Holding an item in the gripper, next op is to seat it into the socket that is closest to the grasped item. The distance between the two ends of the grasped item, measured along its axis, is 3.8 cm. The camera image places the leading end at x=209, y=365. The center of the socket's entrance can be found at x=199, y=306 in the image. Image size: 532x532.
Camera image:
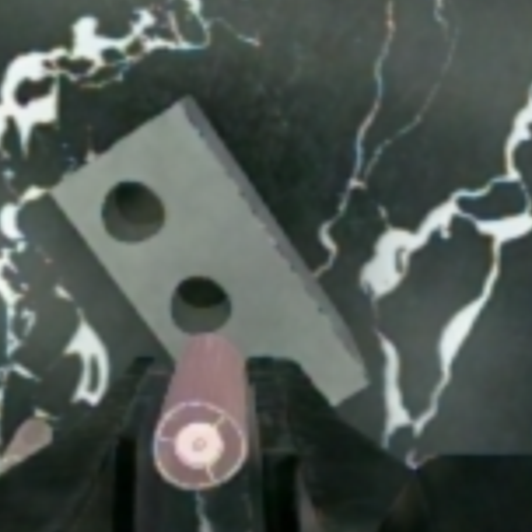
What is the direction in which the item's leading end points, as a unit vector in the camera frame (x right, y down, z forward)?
[-0.05, -0.17, 0.98]

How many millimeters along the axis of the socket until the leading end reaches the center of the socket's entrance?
Hard to tell from this far: about 28 to 49 mm. A closer look would help.

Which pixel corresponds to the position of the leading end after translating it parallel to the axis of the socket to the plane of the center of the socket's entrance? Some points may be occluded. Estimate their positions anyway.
x=216, y=297

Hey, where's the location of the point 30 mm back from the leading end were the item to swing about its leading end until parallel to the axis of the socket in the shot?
x=201, y=436

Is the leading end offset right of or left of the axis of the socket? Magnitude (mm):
Right, 3.6 mm

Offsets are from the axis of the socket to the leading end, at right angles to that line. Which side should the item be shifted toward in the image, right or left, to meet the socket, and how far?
Left, 3.6 mm

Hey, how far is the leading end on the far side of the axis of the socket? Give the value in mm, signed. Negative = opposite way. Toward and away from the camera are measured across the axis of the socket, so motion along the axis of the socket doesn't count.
-2.6

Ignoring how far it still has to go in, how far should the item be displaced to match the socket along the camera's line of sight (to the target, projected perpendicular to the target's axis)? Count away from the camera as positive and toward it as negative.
+2.6 mm

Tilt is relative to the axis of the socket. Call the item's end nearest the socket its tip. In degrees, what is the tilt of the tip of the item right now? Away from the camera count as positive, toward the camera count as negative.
+4°

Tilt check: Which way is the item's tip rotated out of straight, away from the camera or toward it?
The tip is rotated 4° away from the camera.

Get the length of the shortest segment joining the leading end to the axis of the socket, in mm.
4.4 mm
